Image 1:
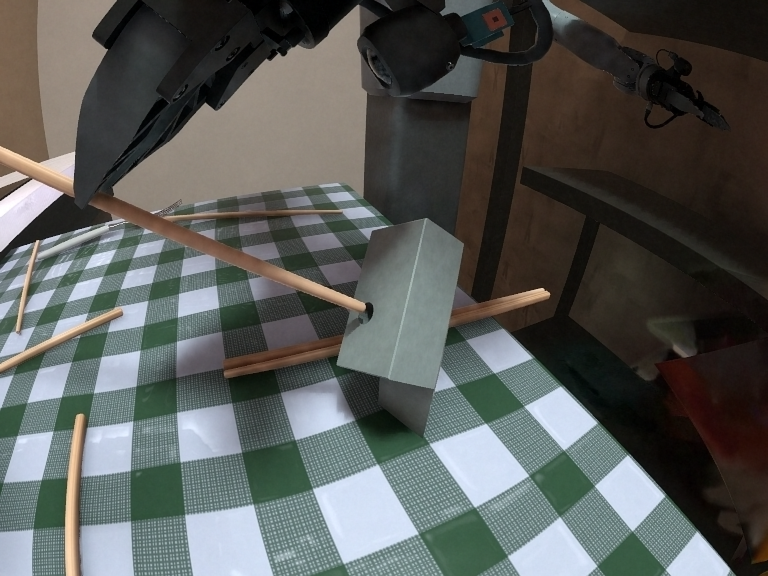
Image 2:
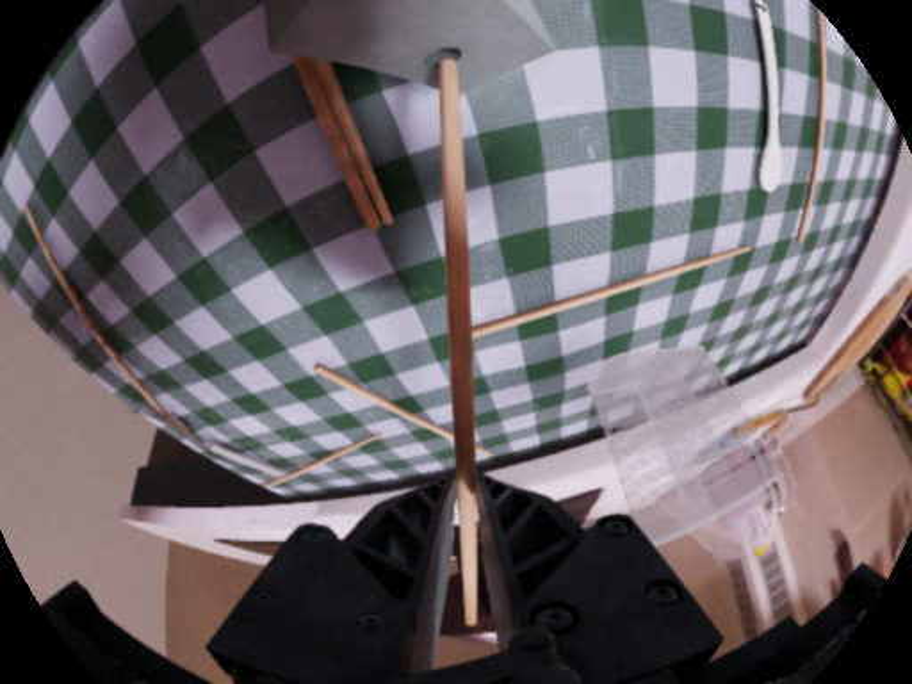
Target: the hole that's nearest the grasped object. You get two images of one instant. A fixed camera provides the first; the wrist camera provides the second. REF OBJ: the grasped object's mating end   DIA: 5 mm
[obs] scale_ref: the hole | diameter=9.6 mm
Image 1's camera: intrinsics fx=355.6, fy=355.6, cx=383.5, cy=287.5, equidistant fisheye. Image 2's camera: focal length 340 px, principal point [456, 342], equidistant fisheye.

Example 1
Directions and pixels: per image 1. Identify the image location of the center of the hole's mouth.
[365, 313]
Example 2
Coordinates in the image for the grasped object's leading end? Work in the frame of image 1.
[364, 308]
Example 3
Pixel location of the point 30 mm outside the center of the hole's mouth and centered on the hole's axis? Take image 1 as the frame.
[304, 289]
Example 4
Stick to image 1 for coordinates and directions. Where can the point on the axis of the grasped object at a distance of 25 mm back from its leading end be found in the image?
[307, 286]
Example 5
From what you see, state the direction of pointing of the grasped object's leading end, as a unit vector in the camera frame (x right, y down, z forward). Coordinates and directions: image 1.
[0.85, 0.36, 0.38]
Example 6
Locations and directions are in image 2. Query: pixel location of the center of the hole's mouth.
[442, 58]
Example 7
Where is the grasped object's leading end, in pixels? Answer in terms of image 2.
[447, 61]
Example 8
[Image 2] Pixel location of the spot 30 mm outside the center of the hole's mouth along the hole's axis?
[478, 159]
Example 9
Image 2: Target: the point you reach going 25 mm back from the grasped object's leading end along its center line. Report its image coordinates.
[452, 153]
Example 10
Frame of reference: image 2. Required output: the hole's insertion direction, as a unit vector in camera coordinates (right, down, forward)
[-0.28, -0.93, -0.24]
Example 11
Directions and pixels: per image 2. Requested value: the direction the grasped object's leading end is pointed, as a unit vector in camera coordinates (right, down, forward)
[-0.04, -0.93, -0.35]
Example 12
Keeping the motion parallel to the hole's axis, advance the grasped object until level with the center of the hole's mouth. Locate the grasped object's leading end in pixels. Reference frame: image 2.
[444, 53]
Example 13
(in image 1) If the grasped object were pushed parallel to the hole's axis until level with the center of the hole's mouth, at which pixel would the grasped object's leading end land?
[368, 310]
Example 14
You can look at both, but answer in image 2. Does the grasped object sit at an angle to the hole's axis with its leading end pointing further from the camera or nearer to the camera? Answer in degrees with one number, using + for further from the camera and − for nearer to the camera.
-4
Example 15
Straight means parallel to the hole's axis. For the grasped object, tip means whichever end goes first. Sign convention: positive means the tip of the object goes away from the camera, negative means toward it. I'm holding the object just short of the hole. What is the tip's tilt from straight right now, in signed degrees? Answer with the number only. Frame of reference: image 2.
-4
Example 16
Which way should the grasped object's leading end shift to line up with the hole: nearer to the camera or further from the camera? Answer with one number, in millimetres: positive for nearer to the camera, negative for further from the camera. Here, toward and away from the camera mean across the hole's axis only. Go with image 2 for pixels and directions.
-2
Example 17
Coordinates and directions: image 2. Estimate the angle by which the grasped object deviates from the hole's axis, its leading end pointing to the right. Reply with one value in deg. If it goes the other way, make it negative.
+14
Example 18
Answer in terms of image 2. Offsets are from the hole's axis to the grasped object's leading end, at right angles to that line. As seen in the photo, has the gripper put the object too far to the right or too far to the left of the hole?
It has put it too far to the right.
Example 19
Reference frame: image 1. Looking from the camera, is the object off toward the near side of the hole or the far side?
Near side
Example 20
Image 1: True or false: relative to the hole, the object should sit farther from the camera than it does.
True
